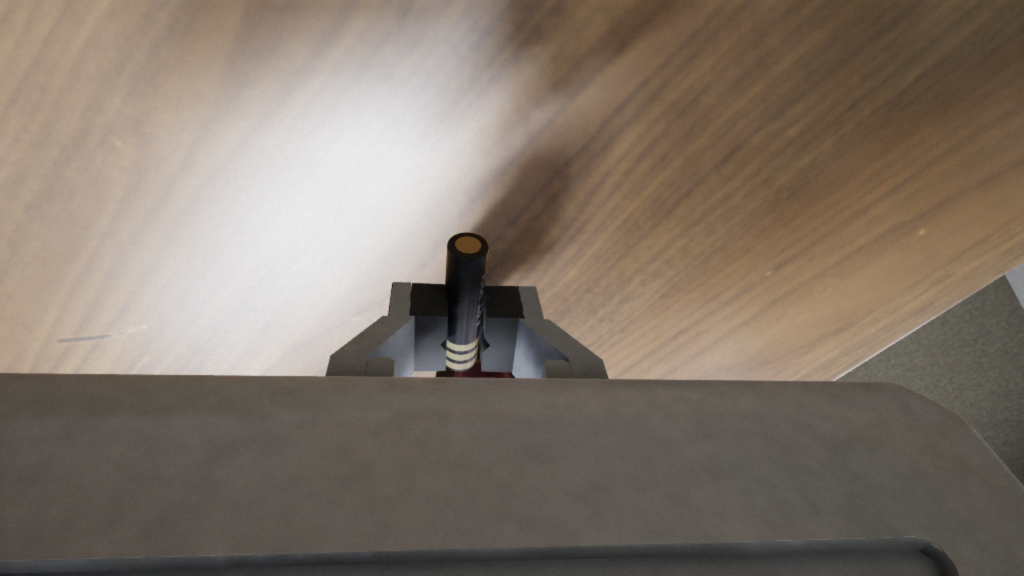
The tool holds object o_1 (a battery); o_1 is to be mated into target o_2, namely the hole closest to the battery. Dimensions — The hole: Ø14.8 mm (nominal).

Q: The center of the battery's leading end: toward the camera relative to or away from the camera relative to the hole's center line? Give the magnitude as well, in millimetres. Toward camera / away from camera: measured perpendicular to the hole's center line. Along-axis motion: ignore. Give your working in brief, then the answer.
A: Leading end at x=458, y=360, hole at x=483, y=379
Gap along the axis ≈ 10.1 mm
Pushed straight in, it lands at x=455, y=385
Its miss has a component of 10.6 px toward the camera
Scale that way ≈ 2.24 px/mm
Offset = 10.6 / 2.24 = 4.7 mm
Final answer: toward, 4.7 mm

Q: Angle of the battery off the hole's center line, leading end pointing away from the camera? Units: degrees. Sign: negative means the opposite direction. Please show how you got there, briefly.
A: If it were straight, the battery would be seen about 49° from end-on
It's seen about 39° from end-on
Its rear end leans 49 - 39 = 10° toward the camera, so its leading end points away from the camera
Final answer: 10

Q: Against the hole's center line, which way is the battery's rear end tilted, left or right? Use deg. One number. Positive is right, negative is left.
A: -2

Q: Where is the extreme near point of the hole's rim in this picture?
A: x=480, y=395

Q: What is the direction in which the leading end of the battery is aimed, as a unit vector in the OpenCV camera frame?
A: [-0.11, 0.71, 0.69]

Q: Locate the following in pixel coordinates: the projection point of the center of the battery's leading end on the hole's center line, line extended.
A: x=487, y=354

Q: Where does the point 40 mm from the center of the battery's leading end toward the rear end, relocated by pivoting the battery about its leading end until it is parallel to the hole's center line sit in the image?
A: x=476, y=243
